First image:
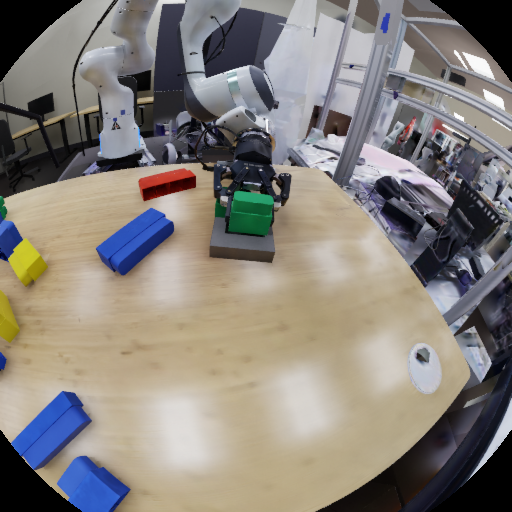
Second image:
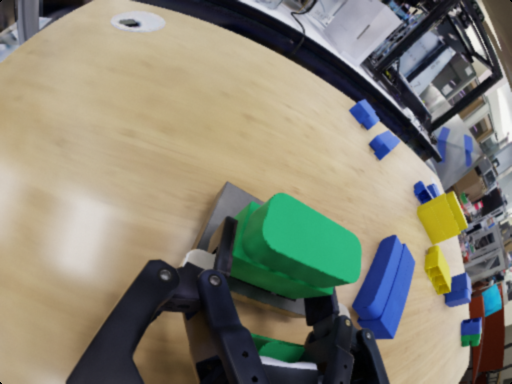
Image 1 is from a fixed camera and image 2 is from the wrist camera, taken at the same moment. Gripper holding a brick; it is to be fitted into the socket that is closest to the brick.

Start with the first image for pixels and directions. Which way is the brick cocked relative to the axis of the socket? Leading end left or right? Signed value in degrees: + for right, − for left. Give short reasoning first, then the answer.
Leading end at [247, 227]
50 mm back along its center line: [253, 201]
If it were straight, that would be at [252, 201]
The difference has a component of 0.4 px right
At about 0.66 px/mm, that's 0.4 / 0.66 = 0.6 mm
Its back end leans asin(0.6 / 50) = 1° that way, so its leading end points left
Answer: -1

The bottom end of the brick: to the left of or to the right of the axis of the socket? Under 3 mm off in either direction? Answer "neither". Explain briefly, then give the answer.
Leading end at [247, 227], socket at [245, 228]
Gap along the axis ≈ 3.2 mm
Pushed straight in, it lands at [247, 228]
Its miss has a component of 2.5 px right
Scale that way ≈ 0.6 px/mm
Offset = 2.5 / 0.6 = 4.2 mm
Answer: right

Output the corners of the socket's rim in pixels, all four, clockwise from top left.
[226, 220], [263, 224], [264, 237], [224, 233]

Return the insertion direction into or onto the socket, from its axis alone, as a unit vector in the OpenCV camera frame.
[-0.16, 0.68, 0.71]

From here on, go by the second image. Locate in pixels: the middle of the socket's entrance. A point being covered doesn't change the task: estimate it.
[264, 265]

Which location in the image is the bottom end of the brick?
[261, 263]

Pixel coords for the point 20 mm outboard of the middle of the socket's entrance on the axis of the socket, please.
[280, 260]

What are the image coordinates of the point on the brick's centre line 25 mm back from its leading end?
[282, 256]

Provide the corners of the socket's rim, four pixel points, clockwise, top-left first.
[230, 224], [304, 261], [295, 302], [213, 269]

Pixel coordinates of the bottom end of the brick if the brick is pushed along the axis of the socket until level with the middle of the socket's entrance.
[258, 264]
